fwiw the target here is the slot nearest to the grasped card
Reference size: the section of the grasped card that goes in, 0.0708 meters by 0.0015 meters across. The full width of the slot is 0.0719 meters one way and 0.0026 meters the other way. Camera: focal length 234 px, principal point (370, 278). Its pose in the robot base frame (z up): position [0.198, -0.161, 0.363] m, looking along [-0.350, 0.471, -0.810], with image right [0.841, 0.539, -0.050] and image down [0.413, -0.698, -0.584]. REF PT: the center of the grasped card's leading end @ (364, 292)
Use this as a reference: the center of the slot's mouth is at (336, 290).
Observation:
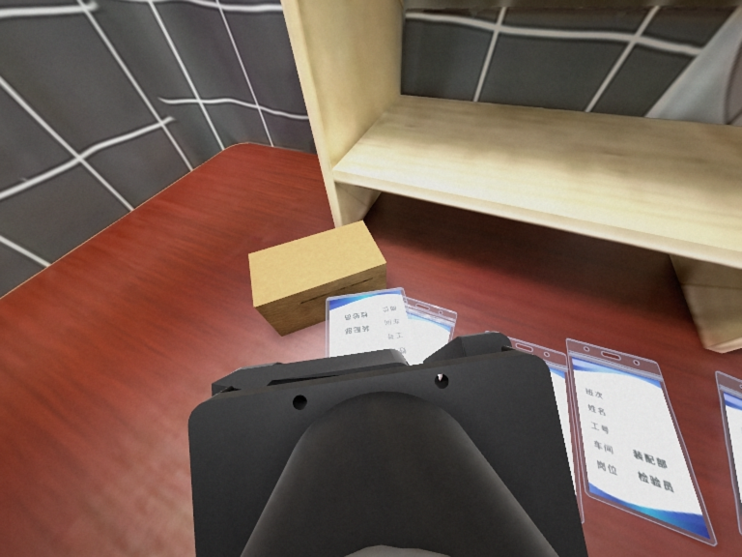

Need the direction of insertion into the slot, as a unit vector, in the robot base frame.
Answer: [-0.81, 0.59, 0.00]
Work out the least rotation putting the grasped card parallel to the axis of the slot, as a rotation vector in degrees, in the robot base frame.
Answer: [3, 4, 14]
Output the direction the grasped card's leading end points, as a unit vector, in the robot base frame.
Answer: [-0.64, 0.77, -0.09]
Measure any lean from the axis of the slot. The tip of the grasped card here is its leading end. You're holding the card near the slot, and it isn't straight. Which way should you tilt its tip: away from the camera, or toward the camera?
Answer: toward
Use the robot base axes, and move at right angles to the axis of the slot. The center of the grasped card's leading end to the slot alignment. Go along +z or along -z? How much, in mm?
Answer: 1.9 mm +z
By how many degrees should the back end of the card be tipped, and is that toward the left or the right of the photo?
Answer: 13.6°, toward the right.
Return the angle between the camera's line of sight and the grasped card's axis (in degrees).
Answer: 52.1
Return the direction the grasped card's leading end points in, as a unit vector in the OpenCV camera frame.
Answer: [-0.12, -0.75, 0.66]
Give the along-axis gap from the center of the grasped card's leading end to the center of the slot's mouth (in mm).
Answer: 10.4
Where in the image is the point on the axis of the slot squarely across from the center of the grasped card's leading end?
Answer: (339, 300)
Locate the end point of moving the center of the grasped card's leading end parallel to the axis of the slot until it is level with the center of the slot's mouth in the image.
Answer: (360, 283)
